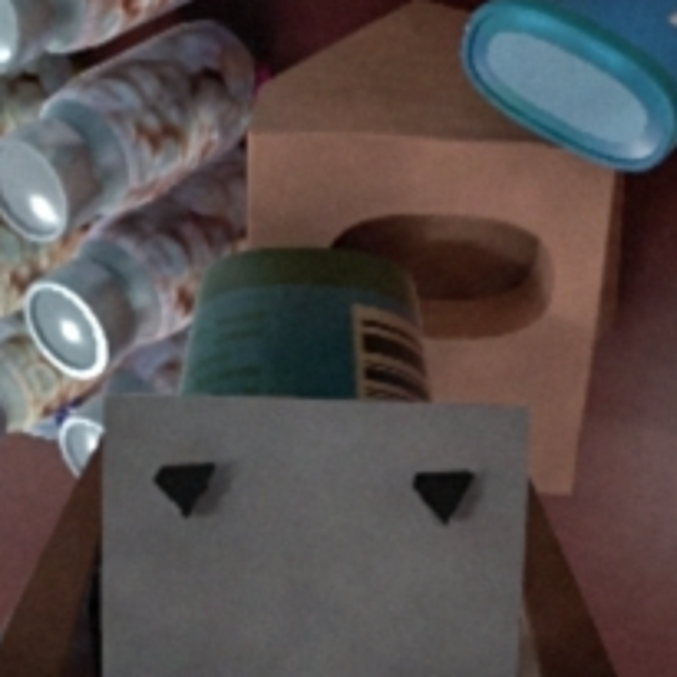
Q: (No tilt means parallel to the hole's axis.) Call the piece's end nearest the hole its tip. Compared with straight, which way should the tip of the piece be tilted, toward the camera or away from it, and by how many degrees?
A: Away from the camera, 5°
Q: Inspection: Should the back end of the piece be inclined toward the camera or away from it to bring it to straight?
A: The back end should be inclined 5° toward the camera.
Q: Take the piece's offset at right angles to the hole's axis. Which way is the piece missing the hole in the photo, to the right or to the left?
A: It's missing it to the left.
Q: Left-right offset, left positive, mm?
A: 24.4 mm
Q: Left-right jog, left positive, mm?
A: -24.4 mm
